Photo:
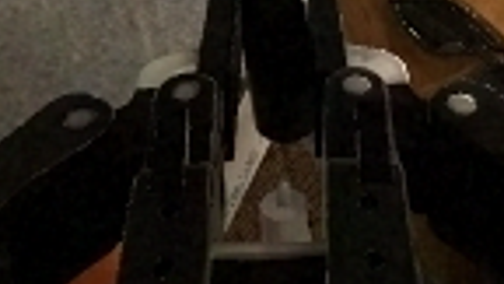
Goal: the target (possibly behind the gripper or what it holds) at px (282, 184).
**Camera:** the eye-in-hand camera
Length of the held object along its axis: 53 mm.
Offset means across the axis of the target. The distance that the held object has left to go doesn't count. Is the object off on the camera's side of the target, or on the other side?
the camera's side
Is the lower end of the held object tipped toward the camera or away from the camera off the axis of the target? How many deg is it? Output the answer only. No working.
4.6° toward
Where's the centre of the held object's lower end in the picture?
[288, 115]
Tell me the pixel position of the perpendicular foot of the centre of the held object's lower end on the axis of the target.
[283, 91]
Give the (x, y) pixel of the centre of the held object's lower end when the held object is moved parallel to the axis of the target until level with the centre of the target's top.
[287, 209]
